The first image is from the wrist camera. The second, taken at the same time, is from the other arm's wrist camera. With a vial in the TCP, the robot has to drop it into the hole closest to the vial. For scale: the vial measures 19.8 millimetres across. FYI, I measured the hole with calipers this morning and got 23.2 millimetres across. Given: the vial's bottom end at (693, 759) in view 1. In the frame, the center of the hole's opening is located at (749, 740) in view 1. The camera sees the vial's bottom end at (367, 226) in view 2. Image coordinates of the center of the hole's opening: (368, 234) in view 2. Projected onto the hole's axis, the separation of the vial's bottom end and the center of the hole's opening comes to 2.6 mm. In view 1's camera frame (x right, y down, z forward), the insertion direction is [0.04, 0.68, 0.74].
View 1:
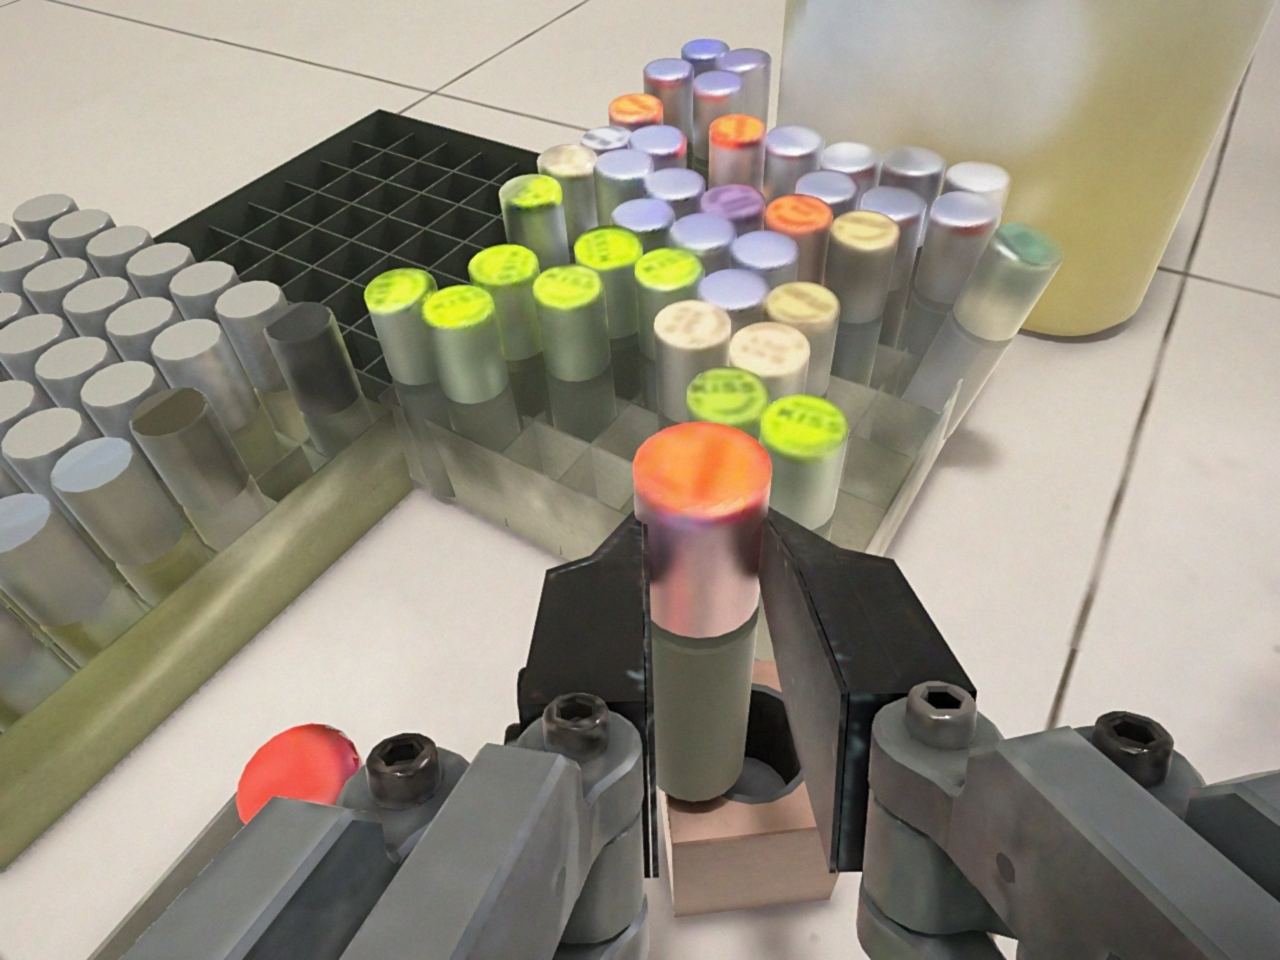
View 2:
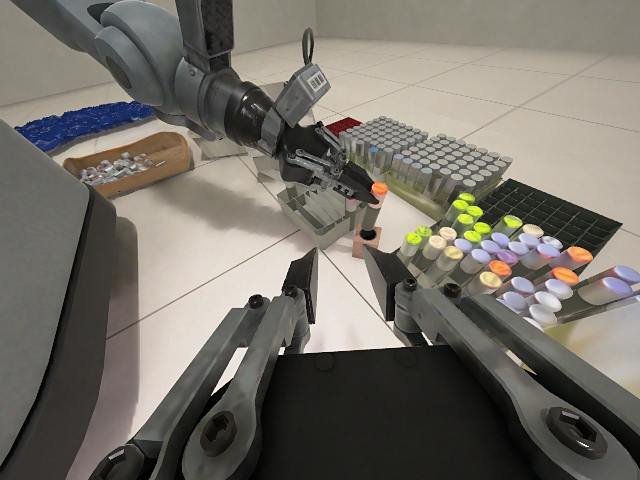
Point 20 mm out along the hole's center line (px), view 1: (754, 692)
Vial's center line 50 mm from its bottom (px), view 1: (698, 592)
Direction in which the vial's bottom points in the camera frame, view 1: [0.02, 0.75, 0.66]
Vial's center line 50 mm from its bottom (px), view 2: (374, 203)
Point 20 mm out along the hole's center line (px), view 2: (369, 225)
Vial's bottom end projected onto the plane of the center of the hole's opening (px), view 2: (366, 227)
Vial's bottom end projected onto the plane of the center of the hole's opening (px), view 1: (693, 765)
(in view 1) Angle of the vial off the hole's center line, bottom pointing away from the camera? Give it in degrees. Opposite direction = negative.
-6
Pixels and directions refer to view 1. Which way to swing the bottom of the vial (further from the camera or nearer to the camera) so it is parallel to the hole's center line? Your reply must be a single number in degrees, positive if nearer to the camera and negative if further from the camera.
-6
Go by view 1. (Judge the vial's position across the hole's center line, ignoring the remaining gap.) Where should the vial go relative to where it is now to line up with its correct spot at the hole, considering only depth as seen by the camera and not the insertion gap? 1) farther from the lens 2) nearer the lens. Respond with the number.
1
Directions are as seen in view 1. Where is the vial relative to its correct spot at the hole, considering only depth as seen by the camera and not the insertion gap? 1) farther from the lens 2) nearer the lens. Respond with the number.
2
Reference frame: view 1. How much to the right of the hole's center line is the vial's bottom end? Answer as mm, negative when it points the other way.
-11.1
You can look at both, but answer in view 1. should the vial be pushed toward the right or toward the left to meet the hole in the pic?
toward the right
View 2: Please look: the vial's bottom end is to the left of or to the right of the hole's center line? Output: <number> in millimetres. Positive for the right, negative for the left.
-3.2
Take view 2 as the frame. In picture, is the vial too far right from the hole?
No
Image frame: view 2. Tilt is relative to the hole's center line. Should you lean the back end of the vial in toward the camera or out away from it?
away
